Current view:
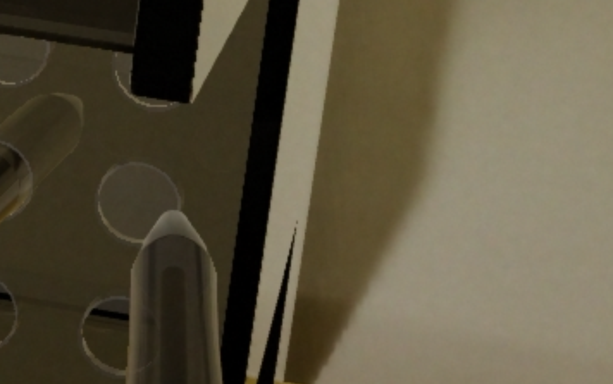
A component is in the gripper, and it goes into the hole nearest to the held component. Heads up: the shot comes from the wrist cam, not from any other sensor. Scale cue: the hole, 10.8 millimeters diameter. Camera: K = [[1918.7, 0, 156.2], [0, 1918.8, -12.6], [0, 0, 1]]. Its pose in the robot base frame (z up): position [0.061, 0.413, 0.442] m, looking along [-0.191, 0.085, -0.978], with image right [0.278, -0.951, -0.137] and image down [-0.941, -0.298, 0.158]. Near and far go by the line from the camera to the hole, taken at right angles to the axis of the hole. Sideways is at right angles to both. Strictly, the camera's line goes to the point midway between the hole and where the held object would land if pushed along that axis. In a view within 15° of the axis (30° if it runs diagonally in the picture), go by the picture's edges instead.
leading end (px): (173, 220)
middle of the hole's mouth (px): (137, 204)
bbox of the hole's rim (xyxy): [97, 165, 177, 243]
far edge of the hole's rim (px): (120, 239)
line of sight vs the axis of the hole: 18 deg
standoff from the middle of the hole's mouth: 6.3 mm
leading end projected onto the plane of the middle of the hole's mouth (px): (179, 207)
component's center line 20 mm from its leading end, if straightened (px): (152, 265)

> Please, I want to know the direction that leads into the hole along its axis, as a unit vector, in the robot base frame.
[0.00, 0.00, -1.00]

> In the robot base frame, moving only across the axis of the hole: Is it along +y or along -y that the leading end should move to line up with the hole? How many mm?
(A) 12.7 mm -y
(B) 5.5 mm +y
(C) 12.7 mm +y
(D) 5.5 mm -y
B

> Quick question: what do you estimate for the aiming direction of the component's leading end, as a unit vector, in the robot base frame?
[0.10, 0.16, -0.98]

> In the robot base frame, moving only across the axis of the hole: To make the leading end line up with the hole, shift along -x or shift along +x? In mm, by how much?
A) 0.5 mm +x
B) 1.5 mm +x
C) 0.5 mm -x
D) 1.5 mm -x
D

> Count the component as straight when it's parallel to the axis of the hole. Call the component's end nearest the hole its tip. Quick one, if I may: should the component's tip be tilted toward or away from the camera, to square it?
Away

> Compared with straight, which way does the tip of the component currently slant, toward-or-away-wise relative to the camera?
Toward the camera
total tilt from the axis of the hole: 11 deg
